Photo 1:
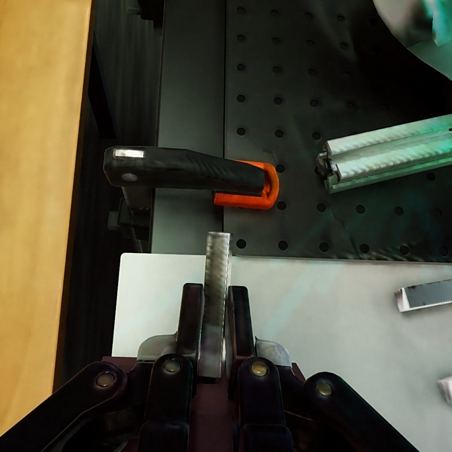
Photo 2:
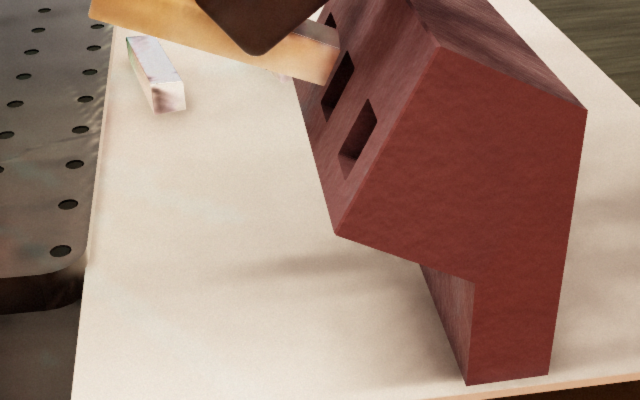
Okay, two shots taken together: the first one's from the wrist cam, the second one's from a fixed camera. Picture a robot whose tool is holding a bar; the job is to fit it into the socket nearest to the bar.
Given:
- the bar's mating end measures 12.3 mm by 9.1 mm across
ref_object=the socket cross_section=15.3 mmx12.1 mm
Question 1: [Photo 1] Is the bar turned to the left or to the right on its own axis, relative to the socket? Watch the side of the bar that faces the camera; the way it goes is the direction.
Left
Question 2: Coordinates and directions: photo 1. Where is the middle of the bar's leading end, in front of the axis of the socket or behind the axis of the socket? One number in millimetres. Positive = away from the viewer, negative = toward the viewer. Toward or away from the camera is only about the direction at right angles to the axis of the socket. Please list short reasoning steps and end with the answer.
Photo 1: leading end at [211, 373], socket at [202, 375]
Photo 2: leading end at [332, 58], socket at [337, 86]
Let g be the gap along the axis, d the offset away from photo 1's camera, and s the offset to the right in photo 1
s ≈ 3.5 mm
In photo 1 it looks 0.9 mm out along the axis: 0.91 g + 0.42 d = 0.9
In photo 2 it looks -5.7 mm across the axis (down is positive): 0.92 d - 0.39 s = -5.7
Solving: g = 3.2 mm, d = -4.7 mm
Answer: -4.7
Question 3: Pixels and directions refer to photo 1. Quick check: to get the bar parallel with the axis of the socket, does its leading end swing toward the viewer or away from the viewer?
Away
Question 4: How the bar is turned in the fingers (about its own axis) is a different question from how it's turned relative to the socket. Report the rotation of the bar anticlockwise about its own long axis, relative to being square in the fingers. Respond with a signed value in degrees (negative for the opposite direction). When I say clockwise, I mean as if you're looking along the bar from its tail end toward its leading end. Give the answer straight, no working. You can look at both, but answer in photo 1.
-10
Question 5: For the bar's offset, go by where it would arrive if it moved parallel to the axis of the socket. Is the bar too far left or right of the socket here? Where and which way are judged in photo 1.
right
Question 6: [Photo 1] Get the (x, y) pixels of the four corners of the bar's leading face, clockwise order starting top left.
[202, 367], [224, 369], [220, 379], [197, 376]
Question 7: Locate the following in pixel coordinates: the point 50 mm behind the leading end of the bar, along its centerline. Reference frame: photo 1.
[219, 249]
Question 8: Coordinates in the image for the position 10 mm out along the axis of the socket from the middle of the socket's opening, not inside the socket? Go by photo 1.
[204, 352]
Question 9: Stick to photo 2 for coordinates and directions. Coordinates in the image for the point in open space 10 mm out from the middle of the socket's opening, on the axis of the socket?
[299, 71]
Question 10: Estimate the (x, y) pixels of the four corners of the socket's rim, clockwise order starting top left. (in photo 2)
[347, 49], [355, 68], [326, 123], [320, 102]
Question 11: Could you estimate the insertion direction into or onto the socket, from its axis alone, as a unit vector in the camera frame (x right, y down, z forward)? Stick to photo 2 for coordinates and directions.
[0.89, 0.32, 0.32]
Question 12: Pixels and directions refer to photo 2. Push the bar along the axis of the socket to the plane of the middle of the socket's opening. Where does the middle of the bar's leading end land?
[344, 63]
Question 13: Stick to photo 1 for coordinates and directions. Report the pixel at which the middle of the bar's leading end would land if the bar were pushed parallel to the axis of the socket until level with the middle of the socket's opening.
[210, 380]
